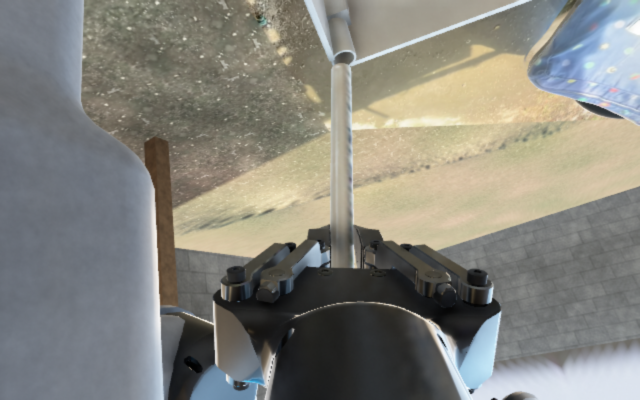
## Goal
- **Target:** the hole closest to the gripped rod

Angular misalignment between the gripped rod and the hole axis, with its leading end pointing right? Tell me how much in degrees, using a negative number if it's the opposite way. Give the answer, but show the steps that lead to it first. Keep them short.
Leading end at [341, 69]
50 mm back along its center line: [341, 129]
If it were straight, that would be at [357, 128]
The difference has a component of 15.4 px left
At about 1.5 px/mm, that's 15.4 / 1.5 = 10.3 mm
Its back end leans asin(10.3 / 50) = 12° that way, so its leading end points right
Final answer: 12
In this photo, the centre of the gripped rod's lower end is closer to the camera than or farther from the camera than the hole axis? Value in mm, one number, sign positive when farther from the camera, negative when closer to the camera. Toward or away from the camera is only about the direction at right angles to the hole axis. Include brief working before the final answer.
Leading end at [341, 69], hole at [343, 59]
Gap along the axis ≈ 3.4 mm
Pushed straight in, it lands at [340, 65]
Its miss has a component of 4.9 px farther from the camera
Scale that way ≈ 0.93 px/mm
Offset = 4.9 / 0.93 = 5.3 mm
Final answer: 5.3
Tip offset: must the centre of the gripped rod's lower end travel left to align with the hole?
no
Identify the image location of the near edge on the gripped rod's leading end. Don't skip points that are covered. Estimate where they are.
[339, 62]
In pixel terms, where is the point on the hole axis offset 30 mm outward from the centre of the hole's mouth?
[353, 94]
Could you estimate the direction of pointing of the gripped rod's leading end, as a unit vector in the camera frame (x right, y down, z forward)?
[0.02, -0.93, 0.36]
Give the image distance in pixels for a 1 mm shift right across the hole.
1.4
